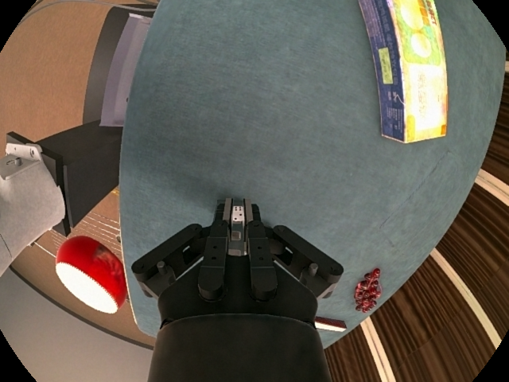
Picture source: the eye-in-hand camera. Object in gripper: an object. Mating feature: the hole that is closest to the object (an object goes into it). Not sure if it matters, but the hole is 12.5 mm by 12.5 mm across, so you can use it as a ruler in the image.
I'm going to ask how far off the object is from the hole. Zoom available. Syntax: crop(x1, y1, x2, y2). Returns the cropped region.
crop(190, 180, 290, 280)
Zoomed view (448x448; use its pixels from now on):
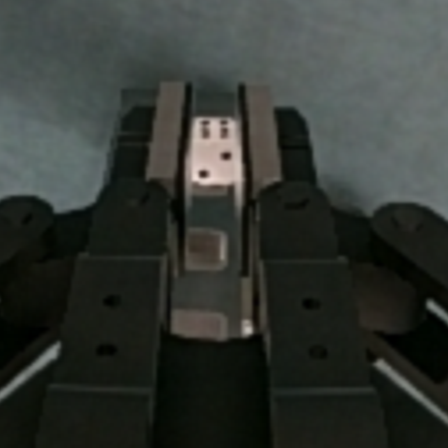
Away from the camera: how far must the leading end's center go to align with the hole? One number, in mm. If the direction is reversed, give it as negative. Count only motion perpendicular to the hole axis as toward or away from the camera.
-1
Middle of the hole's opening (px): [194, 249]
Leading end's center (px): [214, 172]
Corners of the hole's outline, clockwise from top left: [168, 231], [222, 232], [222, 267], [165, 265]
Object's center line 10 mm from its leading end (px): [214, 132]
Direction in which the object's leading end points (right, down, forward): [-0.06, 0.90, 0.44]
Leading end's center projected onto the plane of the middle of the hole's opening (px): [212, 246]
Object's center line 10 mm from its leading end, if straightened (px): [215, 133]
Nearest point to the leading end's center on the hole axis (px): [195, 175]
